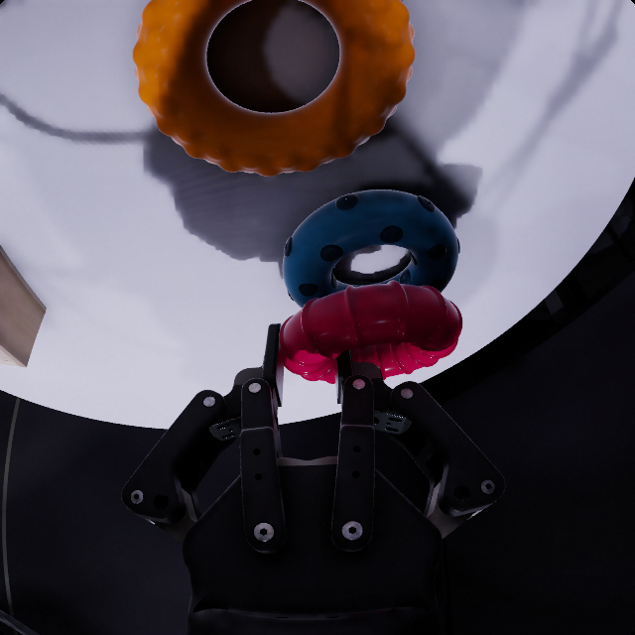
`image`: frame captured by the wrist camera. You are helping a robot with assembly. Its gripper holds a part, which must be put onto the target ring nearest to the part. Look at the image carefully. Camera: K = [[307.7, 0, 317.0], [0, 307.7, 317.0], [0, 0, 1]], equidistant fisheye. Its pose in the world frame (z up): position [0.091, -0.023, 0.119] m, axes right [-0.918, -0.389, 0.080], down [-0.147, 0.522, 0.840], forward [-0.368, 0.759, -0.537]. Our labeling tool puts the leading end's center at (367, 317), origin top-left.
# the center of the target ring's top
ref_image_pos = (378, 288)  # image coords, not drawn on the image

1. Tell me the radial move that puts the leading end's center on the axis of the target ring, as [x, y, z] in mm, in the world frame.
[1.4, -15.8, 0.0]

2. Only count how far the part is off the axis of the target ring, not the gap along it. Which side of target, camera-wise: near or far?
Far.

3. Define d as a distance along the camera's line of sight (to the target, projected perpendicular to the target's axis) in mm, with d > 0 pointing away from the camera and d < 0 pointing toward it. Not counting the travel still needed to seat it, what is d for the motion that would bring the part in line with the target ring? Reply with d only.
-13.2

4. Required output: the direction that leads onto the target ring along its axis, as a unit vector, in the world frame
[0.00, 0.00, -1.00]

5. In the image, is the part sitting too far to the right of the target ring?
No

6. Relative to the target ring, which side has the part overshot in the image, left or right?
Left

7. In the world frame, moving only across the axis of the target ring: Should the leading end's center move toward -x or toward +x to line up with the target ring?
+x

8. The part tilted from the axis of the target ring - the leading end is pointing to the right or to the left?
right

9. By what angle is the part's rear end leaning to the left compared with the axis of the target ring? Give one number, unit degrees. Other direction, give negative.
2

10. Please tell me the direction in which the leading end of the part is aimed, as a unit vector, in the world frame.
[0.05, -0.13, -0.99]

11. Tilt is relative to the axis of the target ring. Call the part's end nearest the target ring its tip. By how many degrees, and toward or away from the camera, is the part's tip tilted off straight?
8 degrees, toward the camera.

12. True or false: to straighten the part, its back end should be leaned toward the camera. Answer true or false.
true

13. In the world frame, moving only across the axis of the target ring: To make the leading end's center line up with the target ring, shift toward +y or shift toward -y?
-y
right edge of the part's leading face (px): (441, 304)
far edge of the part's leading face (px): (374, 341)
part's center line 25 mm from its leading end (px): (374, 363)
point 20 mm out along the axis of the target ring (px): (385, 321)
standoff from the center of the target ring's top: 7.7 mm
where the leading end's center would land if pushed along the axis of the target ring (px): (364, 305)
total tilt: 8°
